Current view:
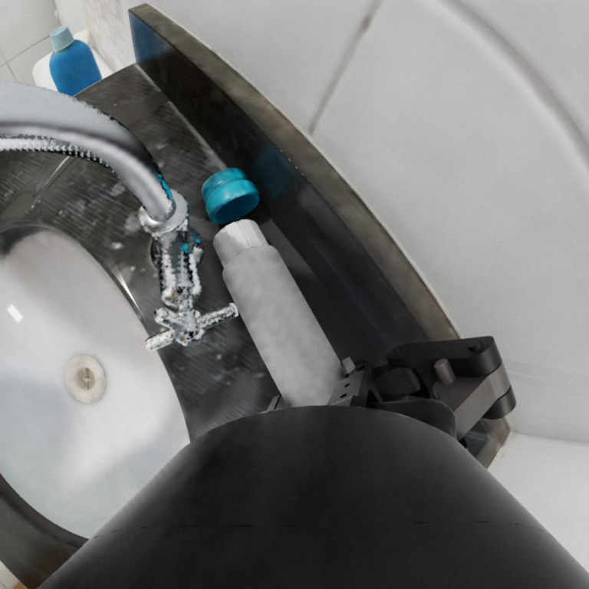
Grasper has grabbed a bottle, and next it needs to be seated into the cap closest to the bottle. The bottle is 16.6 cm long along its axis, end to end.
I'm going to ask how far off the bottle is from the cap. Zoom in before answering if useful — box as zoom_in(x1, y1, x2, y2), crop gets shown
zoom_in(90, 150, 380, 440)
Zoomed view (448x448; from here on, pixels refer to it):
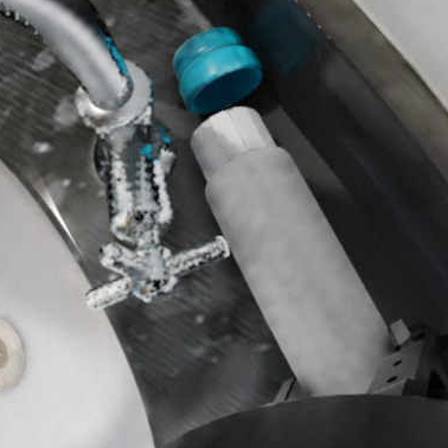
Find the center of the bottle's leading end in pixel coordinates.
(224, 131)
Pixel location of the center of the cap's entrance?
(226, 90)
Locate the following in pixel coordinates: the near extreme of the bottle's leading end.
(214, 113)
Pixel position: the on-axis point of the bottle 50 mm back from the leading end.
(274, 226)
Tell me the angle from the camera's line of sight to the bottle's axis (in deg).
60 deg
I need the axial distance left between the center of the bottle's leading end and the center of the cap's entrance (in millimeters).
17.0 mm
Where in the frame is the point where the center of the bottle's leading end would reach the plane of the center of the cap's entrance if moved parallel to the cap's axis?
(209, 100)
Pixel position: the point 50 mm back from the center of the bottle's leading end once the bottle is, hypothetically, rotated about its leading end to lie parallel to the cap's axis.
(276, 229)
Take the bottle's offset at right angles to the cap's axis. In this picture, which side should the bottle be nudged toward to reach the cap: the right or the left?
It should be nudged toward the right.
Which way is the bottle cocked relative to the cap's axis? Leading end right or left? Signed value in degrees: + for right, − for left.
0
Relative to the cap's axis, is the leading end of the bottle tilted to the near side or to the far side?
far side
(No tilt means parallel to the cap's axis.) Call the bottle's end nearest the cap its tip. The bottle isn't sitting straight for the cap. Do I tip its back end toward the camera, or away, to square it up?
Away
